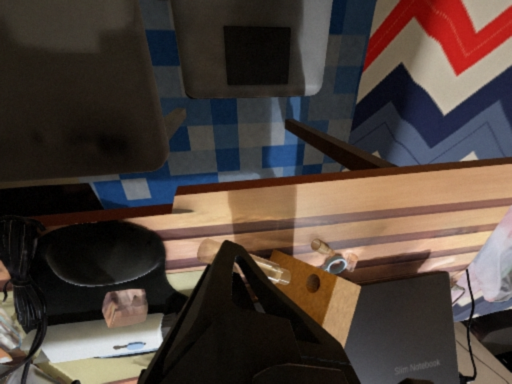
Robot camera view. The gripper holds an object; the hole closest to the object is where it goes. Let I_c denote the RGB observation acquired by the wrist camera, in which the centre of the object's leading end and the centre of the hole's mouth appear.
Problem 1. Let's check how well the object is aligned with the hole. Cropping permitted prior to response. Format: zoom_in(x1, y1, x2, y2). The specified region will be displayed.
zoom_in(220, 250, 320, 350)
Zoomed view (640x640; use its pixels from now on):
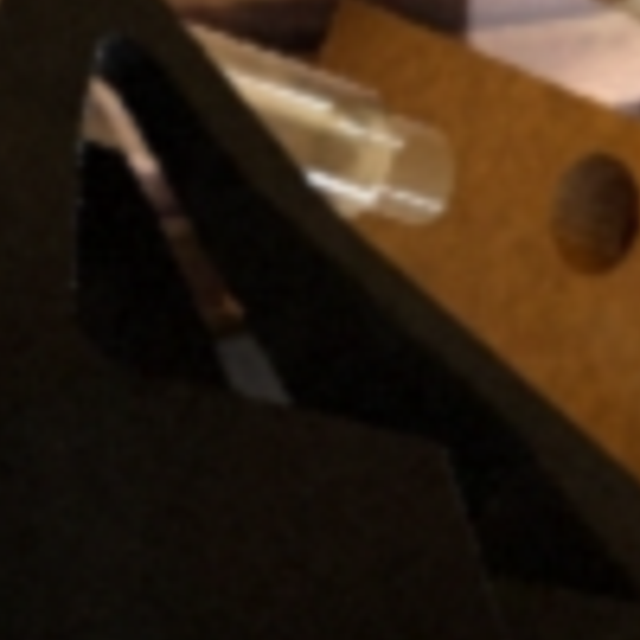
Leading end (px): (422,176)
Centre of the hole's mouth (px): (594,212)
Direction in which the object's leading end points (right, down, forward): [0.79, 0.43, 0.43]
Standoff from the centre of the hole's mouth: 29.8 mm
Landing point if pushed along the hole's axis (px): (598,242)
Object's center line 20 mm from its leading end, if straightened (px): (288,125)

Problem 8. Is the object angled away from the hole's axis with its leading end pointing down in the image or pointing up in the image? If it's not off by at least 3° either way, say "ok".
ok

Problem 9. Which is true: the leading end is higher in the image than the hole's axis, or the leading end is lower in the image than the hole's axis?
Lower

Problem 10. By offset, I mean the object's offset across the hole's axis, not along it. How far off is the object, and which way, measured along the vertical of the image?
3.2 mm toward the bottom

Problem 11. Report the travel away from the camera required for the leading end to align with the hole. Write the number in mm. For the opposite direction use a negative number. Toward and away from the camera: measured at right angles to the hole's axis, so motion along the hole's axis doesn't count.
+1.7

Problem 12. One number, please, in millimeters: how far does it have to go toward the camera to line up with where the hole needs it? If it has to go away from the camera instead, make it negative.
-1.7 mm
